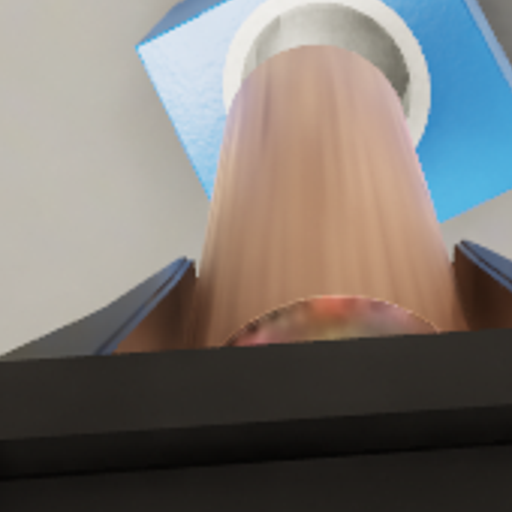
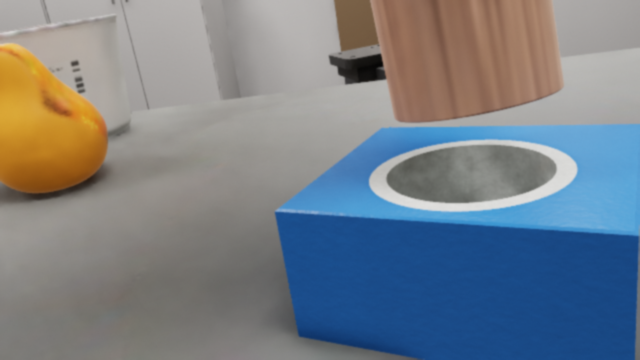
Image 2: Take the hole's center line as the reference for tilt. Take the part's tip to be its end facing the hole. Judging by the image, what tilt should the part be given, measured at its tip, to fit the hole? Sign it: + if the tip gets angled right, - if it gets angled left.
-6°
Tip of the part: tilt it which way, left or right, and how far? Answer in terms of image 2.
6° to the left
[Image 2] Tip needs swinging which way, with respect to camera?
Away from the camera.
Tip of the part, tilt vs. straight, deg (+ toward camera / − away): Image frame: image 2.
6°
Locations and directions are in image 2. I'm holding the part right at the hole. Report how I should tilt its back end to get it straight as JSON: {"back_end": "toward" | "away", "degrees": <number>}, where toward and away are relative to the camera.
{"back_end": "toward", "degrees": 6}
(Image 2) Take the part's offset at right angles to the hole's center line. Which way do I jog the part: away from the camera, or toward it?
toward
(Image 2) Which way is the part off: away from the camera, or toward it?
away
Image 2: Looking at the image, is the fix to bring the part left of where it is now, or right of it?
The fix is to bring it left.
